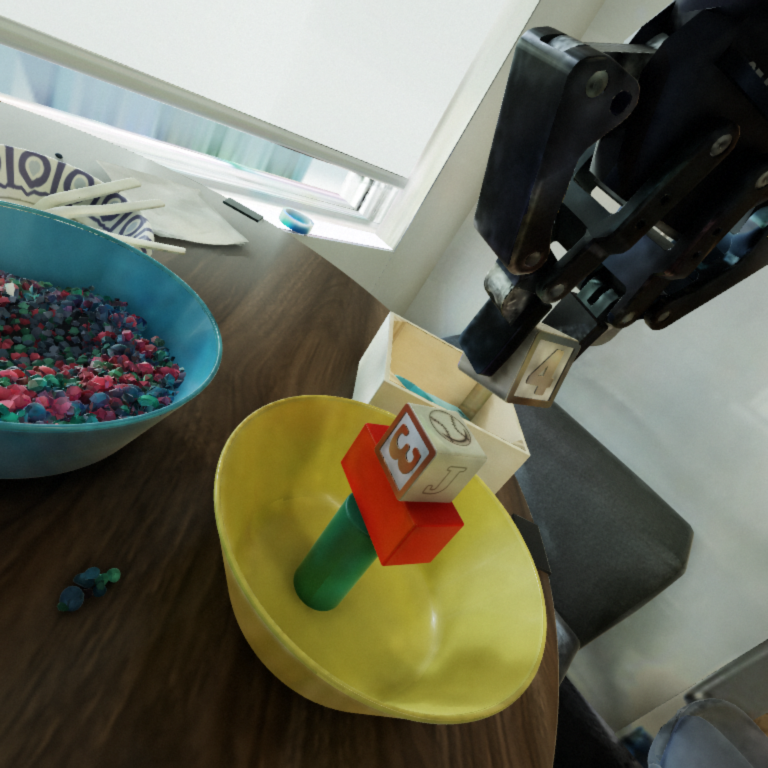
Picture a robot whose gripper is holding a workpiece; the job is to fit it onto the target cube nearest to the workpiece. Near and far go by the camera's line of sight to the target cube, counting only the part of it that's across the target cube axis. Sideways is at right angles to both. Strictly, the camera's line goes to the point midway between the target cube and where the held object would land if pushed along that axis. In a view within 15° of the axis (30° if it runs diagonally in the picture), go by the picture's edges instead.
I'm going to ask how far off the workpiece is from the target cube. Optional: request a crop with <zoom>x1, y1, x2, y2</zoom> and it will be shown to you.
<zoom>340, 290, 550, 500</zoom>
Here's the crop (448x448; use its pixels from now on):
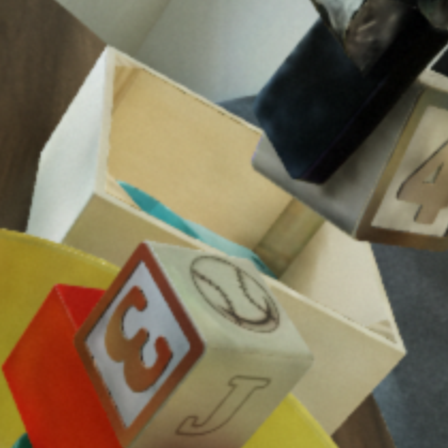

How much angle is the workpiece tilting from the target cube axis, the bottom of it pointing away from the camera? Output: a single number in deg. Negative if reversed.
-7

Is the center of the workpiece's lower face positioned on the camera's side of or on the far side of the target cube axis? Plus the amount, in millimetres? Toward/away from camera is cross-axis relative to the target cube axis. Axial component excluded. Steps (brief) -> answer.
Bottom at [345, 210], target cube at [230, 297]
Gap along the axis ≈ 24.6 mm
Pushed straight on, it lands at [274, 298]
Its miss has a component of 26.8 px away from the camera
Scale that way ≈ 2.2 px/mm
Offset = 26.8 / 2.2 = 12.2 mm
Answer: far side, 12.2 mm

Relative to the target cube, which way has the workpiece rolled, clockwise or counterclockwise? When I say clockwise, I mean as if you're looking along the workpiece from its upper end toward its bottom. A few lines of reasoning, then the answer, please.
Across its bottom, its midline runs from [295, 176] to [402, 248]
Matched to the target cube, that would run from [298, 177] to [399, 248]
So it's rolled about 3° counterclockwise
Answer: counterclockwise

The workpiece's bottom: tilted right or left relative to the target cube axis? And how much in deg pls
right, 13°

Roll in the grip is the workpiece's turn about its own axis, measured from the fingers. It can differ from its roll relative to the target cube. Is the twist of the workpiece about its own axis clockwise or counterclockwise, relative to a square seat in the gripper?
counterclockwise
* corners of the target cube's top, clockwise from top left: [142, 236], [250, 256], [320, 360], [206, 347]
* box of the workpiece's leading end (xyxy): [246, 168, 447, 254]
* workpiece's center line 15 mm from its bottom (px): [379, 141]
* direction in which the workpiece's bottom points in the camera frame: [-0.36, 0.88, 0.30]
